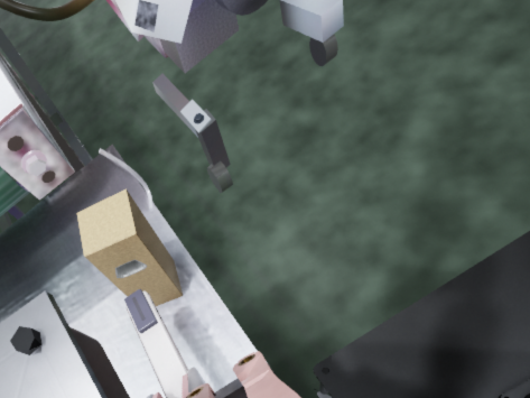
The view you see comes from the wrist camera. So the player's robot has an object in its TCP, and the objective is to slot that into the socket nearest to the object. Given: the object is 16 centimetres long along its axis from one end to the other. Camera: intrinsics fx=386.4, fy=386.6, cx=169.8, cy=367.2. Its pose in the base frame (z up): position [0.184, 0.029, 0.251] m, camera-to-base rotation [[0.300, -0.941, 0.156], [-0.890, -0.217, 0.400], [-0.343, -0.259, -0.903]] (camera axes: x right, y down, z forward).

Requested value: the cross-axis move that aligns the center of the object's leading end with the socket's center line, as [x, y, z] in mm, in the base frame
[-0.4, 0.6, -2.9]
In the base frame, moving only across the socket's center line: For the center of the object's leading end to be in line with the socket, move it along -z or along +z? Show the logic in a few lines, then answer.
Move right ≈ 0.2 mm, along [0.50, -0.80, -0.33]
Move to the far side ≈ 3.0 mm, along [-0.17, 0.28, -0.94]
z: 0.2 × -0.33 + 3.0 × -0.94 = -2.9 mm
Answer: -z
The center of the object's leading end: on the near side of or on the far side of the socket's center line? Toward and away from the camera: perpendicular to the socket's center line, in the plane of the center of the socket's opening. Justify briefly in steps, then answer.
Leading end at [134, 297], socket at [129, 268]
Gap along the axis ≈ 22.9 mm
Pushed straight in, it lands at [128, 266]
Its miss has a component of 2.9 px to the near side
Scale that way ≈ 0.96 px/mm
Offset = 2.9 / 0.96 = 3.0 mm
Answer: near side
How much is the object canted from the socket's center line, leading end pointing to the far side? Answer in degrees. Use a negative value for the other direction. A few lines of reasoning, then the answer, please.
If it were straight, the object would be seen about 59° from end-on
It's seen about 45° from end-on
Its tail end leans 59 - 45 = 14° to the near side, so its leading end points to the far side
Answer: 14
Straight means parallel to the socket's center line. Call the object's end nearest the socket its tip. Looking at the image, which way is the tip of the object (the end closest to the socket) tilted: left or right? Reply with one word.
left
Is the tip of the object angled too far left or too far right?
Too far left
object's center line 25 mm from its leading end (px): [148, 326]
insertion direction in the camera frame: [-0.21, -0.92, 0.34]
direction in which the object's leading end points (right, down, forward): [-0.36, -0.76, 0.55]
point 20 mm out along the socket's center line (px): [134, 295]
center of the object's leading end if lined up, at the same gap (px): [135, 299]
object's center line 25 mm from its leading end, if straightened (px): [142, 334]
